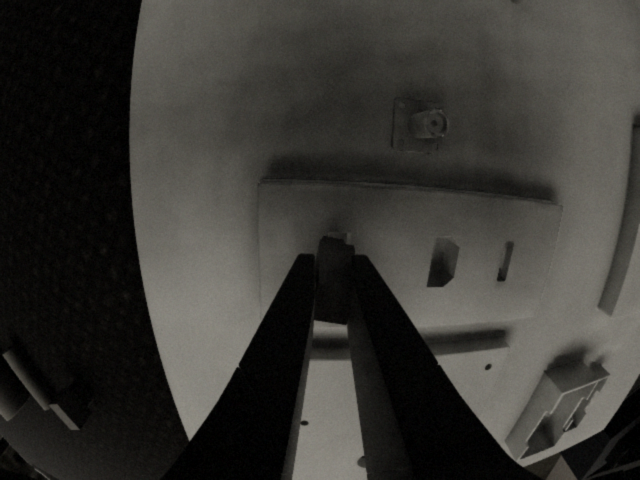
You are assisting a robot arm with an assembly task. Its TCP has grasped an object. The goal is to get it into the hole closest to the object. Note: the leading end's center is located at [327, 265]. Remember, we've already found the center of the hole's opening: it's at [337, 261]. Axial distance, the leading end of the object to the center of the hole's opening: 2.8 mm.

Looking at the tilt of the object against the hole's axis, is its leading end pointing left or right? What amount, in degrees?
0°
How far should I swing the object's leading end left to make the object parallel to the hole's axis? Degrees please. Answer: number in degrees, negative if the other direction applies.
0
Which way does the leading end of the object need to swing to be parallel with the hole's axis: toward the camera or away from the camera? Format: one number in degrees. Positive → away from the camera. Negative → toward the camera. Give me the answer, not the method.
-1
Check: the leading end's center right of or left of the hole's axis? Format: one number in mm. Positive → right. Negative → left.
-4
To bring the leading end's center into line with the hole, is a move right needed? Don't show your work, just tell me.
Yes
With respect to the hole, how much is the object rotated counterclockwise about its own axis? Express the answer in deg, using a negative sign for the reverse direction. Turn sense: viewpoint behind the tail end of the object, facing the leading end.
-9
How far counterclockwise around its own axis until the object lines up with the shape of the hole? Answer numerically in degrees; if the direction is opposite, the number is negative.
9
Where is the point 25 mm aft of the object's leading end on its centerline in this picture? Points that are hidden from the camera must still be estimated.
[332, 303]
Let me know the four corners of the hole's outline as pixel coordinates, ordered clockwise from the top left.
[327, 232], [351, 232], [347, 289], [324, 288]
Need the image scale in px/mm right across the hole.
3.1
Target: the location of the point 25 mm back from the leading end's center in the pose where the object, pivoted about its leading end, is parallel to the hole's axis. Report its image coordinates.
[332, 304]
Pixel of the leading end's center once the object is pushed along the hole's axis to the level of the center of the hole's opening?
[326, 262]
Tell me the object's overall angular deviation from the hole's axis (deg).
1°
